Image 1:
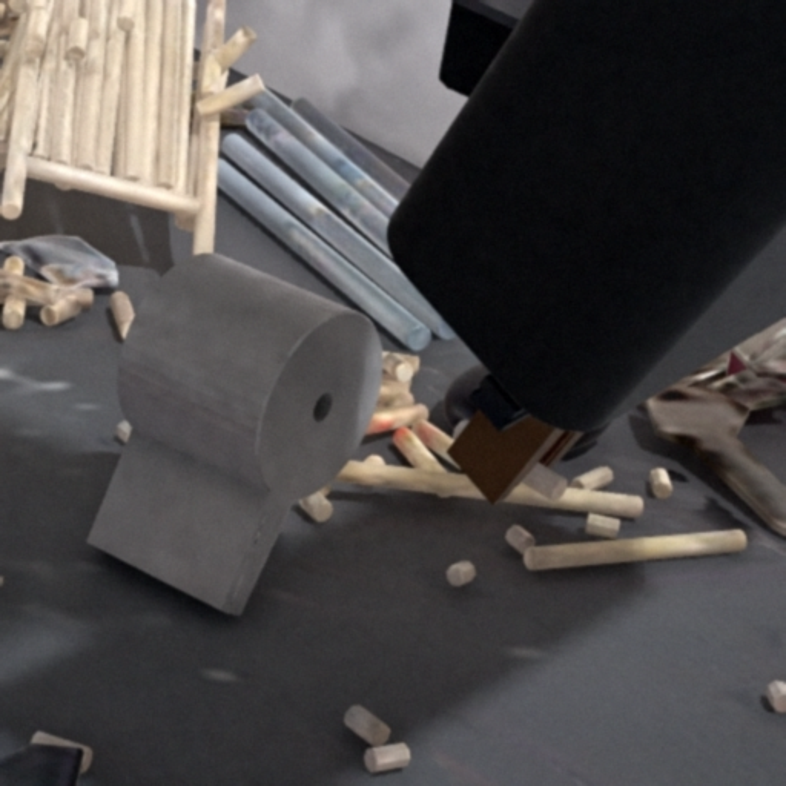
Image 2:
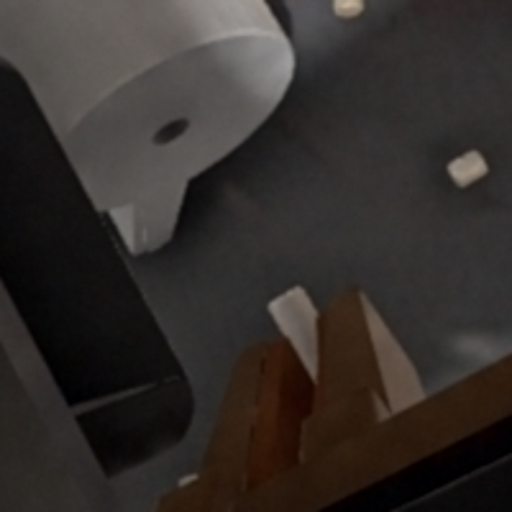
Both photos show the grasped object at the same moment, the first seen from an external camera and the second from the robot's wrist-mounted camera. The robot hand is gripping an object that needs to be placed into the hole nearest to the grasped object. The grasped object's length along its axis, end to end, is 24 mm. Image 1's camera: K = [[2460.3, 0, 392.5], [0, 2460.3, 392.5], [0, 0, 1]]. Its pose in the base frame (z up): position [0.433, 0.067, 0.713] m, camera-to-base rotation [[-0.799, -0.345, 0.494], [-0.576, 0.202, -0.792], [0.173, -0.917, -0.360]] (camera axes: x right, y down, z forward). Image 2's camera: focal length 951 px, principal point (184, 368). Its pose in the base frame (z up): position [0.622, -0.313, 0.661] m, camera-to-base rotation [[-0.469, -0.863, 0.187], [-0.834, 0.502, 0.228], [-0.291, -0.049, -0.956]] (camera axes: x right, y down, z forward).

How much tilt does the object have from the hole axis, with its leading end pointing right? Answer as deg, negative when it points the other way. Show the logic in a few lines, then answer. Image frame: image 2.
Leading end at (284, 296)
10 mm back along its center line: (324, 365)
If it were straight, that would be at (324, 365)
The difference has a component of 0.6 px right
At about 8.15 px/mm, that's 0.6 / 8.15 = 0.1 mm
Its back end leans asin(0.1 / 10) = 1° that way, so its leading end points left
So: -1

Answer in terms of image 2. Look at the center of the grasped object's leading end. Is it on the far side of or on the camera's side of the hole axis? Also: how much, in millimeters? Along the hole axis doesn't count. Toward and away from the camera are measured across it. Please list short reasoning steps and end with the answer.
Image 2: leading end at (284, 296), hole at (170, 132)
Image 1: leading end at (459, 430), hole at (322, 407)
Let g be the gap along the axis, d the offset away from image 2's camera, and s the offset to the right in image 2
s ≈ 2.2 mm
In image 2 it looks 24.3 mm out along the axis: 0.92 g + 0.4 d = 24.3
In image 1 it looks -6.5 mm across the axis (down is positive): 0.95 d - 0.33 s = -6.5
Solving: g = 29.1 mm, d = -6.1 mm
So: Camera's side, 6.1 mm

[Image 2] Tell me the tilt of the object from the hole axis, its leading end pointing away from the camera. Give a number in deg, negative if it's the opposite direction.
-7
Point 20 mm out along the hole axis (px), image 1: (406, 444)
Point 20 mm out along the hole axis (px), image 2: (240, 254)
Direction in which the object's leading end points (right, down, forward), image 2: [-0.50, -0.87, 0.06]
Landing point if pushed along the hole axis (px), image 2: (175, 107)
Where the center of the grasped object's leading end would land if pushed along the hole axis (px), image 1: (336, 376)
